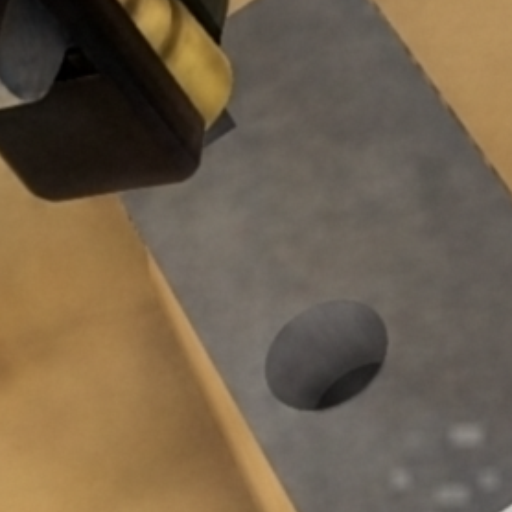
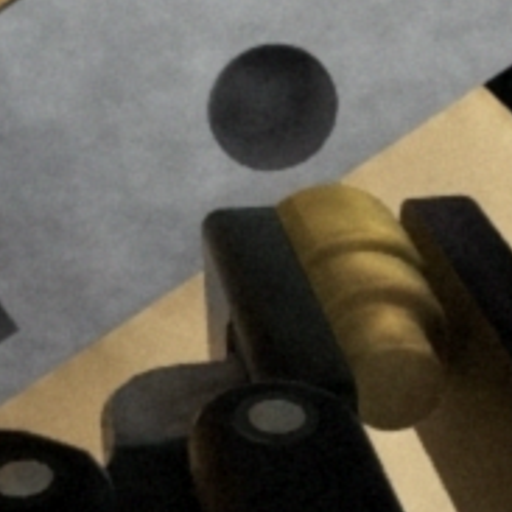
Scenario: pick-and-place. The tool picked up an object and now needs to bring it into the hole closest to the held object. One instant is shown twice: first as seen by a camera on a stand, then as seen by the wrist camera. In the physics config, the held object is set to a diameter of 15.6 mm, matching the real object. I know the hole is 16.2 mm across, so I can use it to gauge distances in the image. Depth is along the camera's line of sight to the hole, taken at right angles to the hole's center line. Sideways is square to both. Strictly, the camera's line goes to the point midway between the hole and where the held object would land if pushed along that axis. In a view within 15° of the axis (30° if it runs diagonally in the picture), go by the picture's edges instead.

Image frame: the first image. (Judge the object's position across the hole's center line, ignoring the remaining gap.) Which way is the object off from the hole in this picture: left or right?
right
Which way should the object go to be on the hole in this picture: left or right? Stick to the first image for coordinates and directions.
left
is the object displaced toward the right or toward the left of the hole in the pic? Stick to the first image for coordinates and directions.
toward the right
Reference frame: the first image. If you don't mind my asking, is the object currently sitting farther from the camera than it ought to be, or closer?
farther
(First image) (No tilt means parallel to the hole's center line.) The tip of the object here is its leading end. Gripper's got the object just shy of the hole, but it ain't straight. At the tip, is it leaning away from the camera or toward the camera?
Toward
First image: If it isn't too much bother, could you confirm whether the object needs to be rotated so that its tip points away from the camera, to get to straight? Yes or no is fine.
Yes
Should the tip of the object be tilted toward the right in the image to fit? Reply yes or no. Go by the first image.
no
